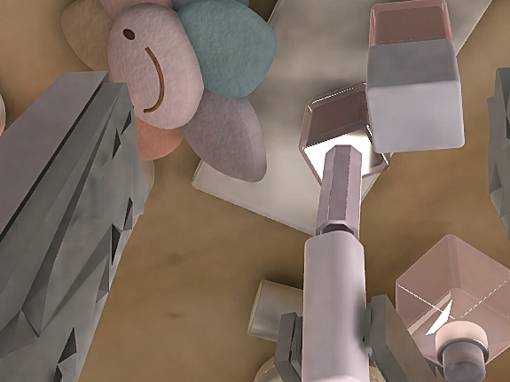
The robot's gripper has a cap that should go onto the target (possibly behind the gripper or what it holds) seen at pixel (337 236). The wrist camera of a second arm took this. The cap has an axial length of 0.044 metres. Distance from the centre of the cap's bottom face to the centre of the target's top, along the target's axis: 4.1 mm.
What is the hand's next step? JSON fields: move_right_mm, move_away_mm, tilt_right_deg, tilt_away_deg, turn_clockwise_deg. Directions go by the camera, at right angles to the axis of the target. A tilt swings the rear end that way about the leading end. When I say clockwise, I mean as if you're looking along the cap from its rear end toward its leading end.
{"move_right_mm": 0.6, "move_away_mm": 0.0, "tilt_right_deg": -5, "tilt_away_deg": -15, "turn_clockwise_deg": 0}
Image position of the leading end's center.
(334, 245)
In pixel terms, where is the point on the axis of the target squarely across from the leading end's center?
(336, 246)
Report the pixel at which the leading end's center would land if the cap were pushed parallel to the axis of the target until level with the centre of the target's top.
(335, 236)
